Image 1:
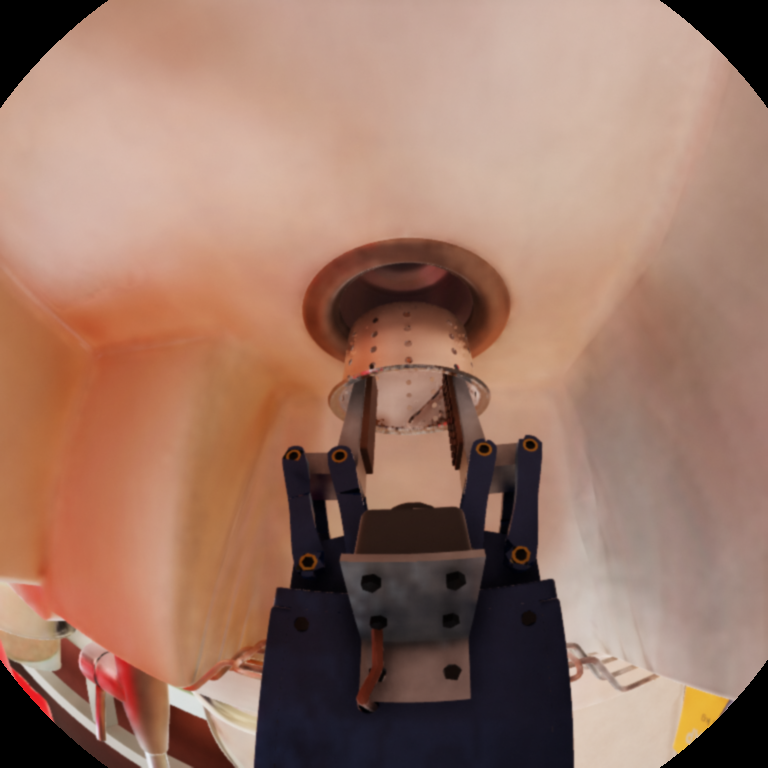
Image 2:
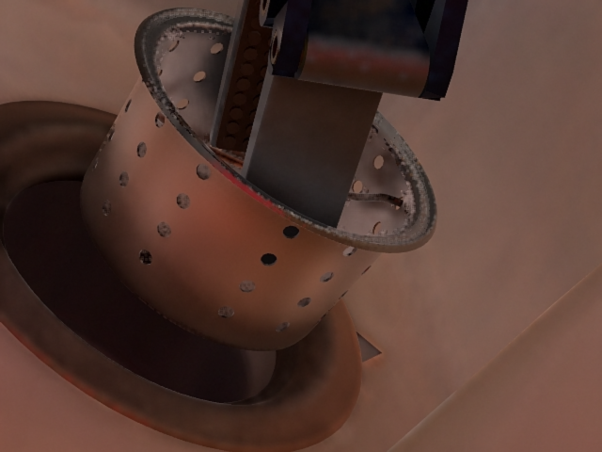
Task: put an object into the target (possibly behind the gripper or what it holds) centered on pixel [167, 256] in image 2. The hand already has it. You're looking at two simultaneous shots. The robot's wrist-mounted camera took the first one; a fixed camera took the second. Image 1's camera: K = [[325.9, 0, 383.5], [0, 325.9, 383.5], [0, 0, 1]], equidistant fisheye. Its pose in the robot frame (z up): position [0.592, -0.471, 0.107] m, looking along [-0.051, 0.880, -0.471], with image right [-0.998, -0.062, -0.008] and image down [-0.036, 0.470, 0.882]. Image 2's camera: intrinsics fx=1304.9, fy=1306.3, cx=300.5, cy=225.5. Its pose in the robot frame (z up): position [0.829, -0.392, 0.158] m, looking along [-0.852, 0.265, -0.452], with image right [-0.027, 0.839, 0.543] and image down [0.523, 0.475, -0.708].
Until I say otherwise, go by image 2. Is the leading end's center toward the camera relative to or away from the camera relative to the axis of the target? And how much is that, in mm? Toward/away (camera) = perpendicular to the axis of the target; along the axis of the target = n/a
away, 2.1 mm

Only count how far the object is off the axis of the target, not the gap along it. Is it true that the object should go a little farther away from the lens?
No
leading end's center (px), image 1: [407, 337]
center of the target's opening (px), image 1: [407, 325]
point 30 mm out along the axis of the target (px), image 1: [408, 373]
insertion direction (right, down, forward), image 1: [0.01, -0.88, 0.47]
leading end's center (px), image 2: [197, 254]
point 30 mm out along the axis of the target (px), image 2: [233, 162]
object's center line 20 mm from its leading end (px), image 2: [241, 193]
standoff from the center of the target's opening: 3.8 mm
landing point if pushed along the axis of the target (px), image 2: [188, 265]
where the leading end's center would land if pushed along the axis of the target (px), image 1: [407, 332]
